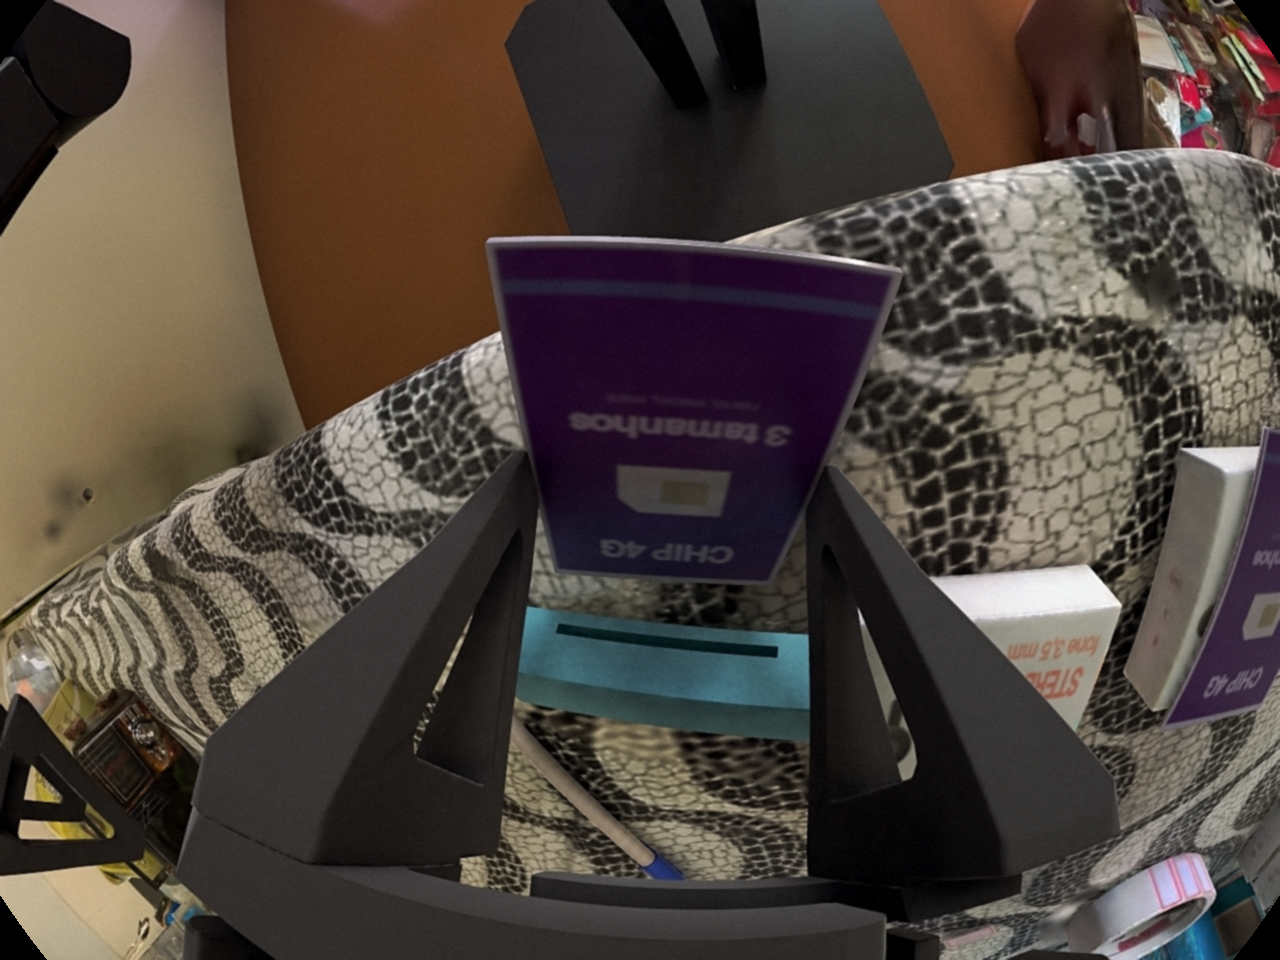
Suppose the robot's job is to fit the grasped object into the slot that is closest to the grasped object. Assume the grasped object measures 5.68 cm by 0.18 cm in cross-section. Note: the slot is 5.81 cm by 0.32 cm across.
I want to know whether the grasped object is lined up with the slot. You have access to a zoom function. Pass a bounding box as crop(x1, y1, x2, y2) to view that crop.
crop(420, 60, 1160, 800)
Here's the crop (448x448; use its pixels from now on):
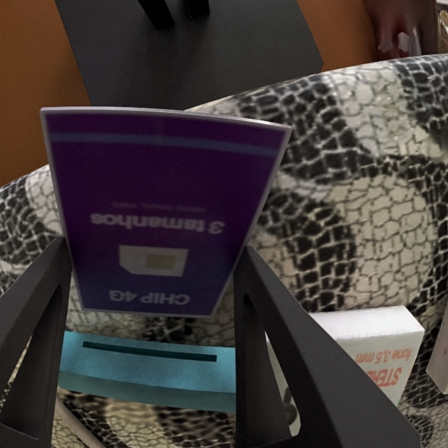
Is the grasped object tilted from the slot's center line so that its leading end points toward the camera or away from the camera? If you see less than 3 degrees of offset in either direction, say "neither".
away
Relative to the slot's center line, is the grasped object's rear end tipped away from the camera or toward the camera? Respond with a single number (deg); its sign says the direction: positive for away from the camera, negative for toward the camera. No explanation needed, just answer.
-10
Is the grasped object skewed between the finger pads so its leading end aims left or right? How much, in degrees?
left, 1 degree
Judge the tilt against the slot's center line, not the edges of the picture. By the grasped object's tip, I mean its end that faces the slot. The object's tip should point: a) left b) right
b
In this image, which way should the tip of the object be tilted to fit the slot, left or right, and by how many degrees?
Right, 9 degrees
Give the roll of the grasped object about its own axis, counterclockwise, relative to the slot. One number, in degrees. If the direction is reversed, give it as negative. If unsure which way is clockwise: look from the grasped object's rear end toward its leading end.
8
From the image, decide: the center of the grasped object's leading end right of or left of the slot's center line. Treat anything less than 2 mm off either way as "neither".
right
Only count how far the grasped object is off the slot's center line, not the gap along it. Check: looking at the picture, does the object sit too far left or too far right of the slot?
Too far right
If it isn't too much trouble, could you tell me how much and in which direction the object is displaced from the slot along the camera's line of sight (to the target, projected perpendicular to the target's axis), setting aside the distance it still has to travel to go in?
15.0 mm away from the camera
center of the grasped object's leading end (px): (147, 313)
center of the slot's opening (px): (146, 352)
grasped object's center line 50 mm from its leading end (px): (156, 237)
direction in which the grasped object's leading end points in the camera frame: [-0.02, 0.61, 0.79]
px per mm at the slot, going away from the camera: 2.1
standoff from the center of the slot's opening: 6.4 mm
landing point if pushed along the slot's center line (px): (149, 321)
